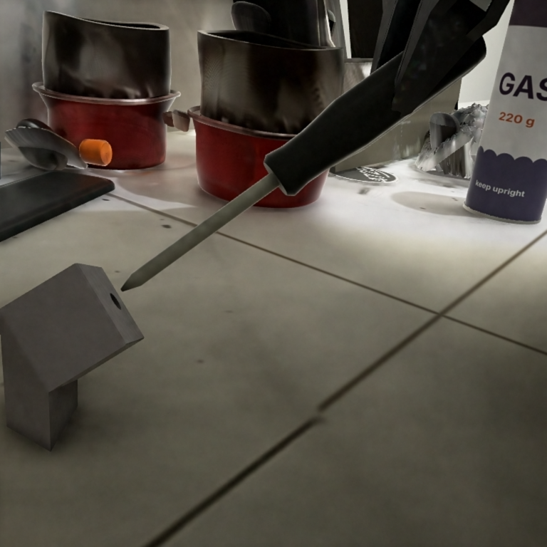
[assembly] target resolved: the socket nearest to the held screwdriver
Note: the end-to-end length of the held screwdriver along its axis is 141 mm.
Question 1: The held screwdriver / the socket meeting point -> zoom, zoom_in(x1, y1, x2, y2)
zoom_in(90, 230, 220, 360)
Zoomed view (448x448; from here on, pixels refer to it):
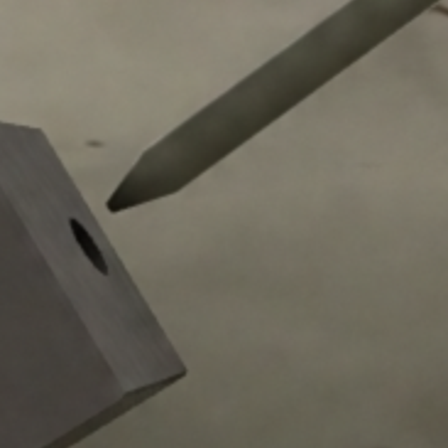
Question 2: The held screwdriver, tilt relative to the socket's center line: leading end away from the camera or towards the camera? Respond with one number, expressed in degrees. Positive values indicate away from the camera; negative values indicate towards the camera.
1
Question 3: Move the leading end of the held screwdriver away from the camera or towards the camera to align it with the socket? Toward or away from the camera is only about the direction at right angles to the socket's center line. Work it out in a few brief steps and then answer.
Leading end at x=109, y=208, socket at x=88, y=246
Gap along the axis ≈ 3.0 mm
Pushed straight in, it lands at x=81, y=225
Its miss has a component of 5.5 px away from the camera
Scale that way ≈ 2.35 px/mm
Offset = 5.5 / 2.35 = 2.3 mm
=> towards
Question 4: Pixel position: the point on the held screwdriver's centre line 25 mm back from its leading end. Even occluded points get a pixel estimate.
x=325, y=51
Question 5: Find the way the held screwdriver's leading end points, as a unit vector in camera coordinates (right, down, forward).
[-0.81, 0.59, -0.01]
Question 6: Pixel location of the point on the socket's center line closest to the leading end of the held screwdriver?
x=116, y=229
